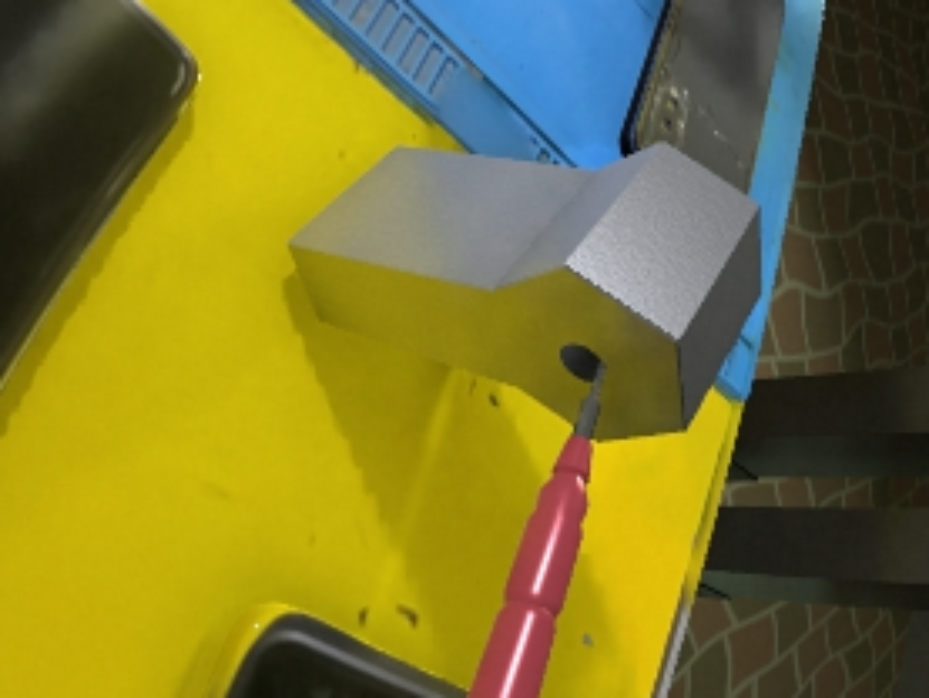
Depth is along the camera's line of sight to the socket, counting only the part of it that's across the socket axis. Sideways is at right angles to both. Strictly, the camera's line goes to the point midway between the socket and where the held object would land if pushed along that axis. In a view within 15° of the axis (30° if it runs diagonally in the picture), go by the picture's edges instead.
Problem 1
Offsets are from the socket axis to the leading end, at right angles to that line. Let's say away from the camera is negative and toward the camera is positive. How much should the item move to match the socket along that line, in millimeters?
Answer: -8.6 mm
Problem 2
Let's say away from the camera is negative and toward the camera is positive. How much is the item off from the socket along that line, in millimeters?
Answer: +8.6 mm
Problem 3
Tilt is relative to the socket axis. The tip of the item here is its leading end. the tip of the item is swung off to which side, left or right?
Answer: left
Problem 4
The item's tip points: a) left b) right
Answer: a
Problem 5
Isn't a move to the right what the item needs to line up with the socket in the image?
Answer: No
